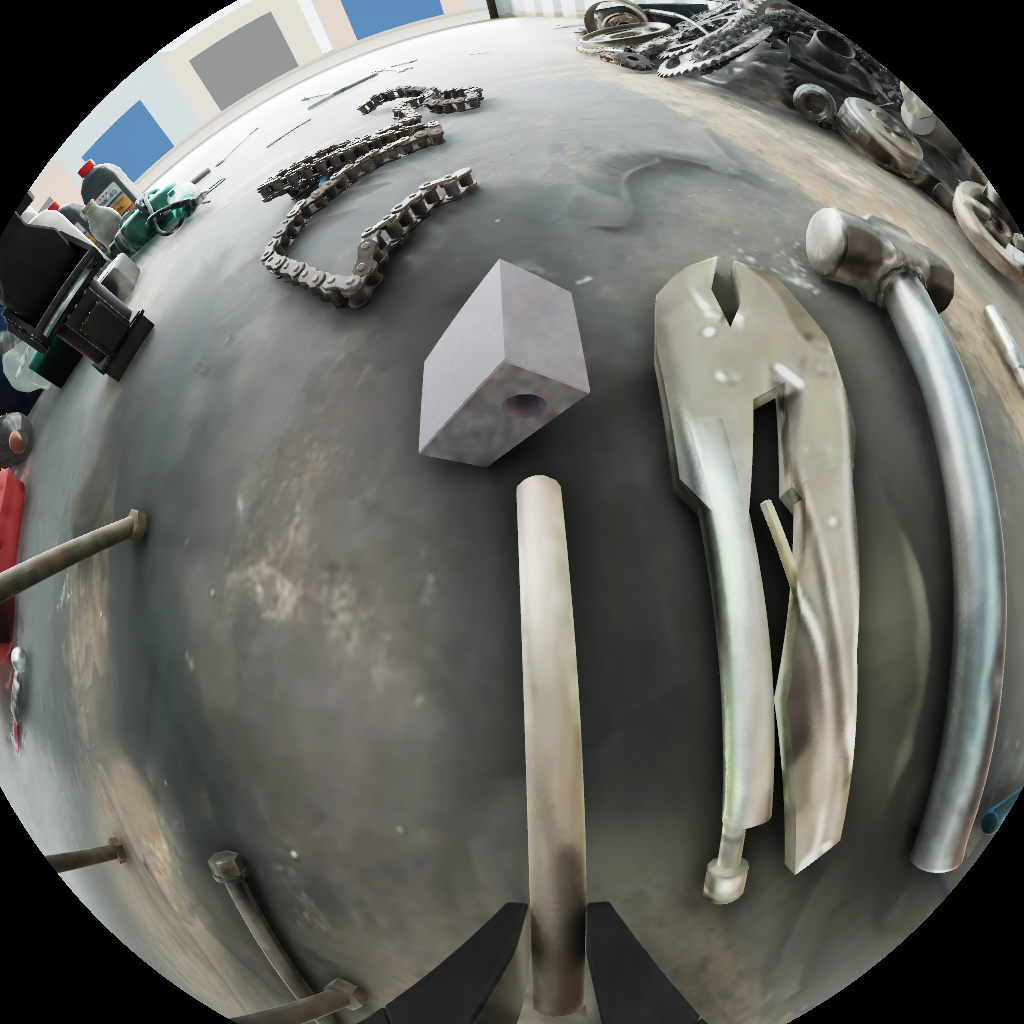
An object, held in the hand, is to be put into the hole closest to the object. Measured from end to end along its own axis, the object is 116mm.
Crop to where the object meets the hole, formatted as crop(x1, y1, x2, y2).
crop(400, 280, 740, 620)
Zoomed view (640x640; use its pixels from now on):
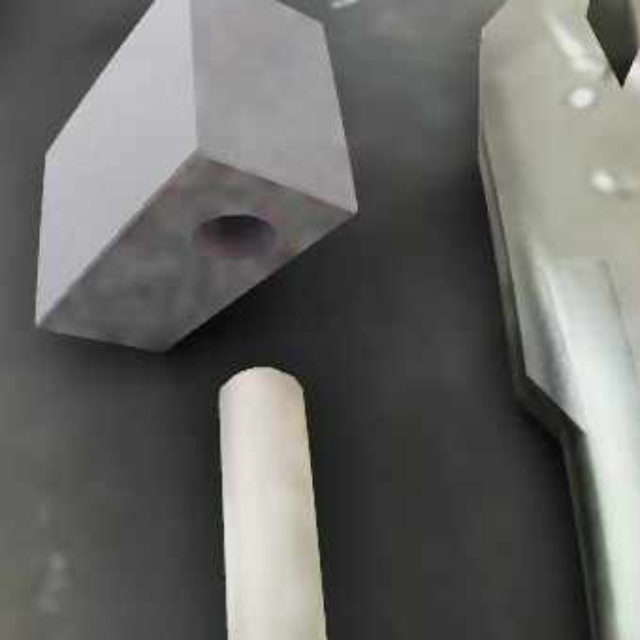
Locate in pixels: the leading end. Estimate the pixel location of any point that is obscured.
(259, 385)
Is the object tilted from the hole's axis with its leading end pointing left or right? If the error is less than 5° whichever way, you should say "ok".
ok
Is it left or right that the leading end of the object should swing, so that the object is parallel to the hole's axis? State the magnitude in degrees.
Left, 0.2°
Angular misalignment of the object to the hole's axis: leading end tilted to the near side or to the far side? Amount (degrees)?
Far side, 13.3°
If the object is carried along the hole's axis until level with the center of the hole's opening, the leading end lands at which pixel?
(248, 247)
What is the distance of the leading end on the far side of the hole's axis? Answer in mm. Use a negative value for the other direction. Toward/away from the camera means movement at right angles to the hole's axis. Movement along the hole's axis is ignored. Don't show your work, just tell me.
2.5
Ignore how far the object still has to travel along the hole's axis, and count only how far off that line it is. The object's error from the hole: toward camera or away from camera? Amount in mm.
Away from camera, 2.5 mm.
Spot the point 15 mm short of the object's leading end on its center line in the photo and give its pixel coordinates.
(267, 498)
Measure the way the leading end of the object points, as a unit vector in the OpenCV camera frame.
[-0.03, -0.86, 0.51]
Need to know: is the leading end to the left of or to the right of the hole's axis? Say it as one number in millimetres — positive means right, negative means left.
1.8
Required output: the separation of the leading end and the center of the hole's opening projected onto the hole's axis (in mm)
19.5 mm
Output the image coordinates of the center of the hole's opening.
(234, 238)
